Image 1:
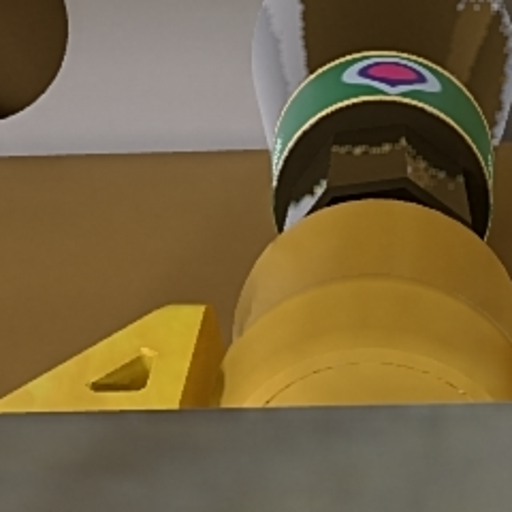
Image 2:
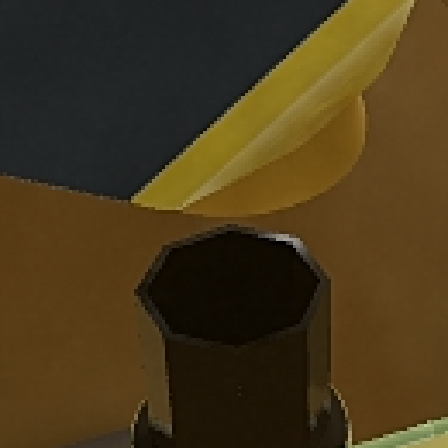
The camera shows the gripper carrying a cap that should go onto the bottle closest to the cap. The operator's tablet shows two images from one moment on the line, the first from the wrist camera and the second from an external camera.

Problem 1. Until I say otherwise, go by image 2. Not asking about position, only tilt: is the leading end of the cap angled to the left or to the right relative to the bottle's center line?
right
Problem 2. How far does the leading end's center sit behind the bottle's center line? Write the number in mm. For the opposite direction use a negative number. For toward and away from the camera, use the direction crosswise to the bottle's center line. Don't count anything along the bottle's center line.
+0.4
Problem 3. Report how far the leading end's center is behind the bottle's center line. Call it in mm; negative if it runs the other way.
+0.4
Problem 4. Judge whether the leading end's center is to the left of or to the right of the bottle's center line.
right
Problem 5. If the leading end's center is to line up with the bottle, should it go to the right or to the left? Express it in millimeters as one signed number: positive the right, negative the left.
-2.0
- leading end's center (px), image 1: [380, 333]
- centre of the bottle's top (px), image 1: [381, 274]
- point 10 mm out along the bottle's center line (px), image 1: [381, 300]
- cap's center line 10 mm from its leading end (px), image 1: [378, 371]
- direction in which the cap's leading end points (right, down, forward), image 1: [-0.05, -0.47, 0.88]
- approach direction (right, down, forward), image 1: [-0.07, -0.42, 0.90]
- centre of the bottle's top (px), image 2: [234, 285]
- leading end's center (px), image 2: [241, 137]
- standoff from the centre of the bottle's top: 26.3 mm
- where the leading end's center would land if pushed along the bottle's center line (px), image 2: [247, 282]
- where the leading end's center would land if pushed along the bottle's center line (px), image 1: [382, 260]
